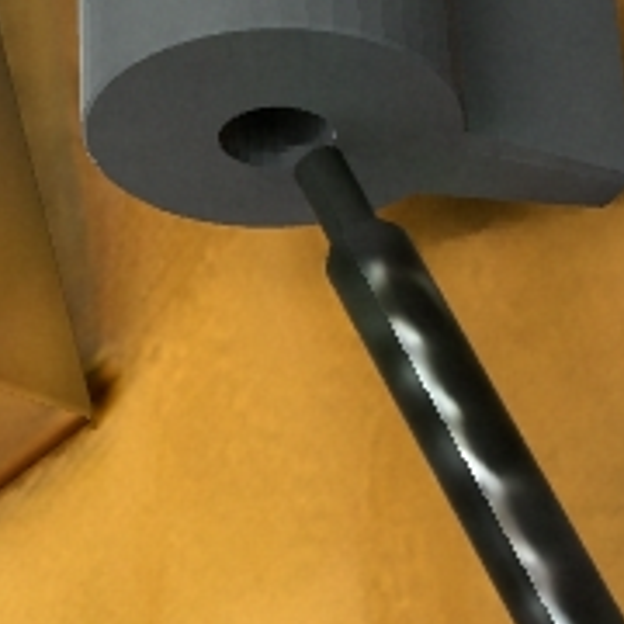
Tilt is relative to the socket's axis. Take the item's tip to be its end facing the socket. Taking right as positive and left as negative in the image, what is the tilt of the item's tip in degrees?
-21°
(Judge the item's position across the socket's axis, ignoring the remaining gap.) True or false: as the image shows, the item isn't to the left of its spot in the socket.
True
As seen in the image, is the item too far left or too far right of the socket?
Too far right
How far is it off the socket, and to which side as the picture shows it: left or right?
4 mm to the right
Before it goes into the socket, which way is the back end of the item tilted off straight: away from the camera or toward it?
The back end is tilted 8° toward the camera.
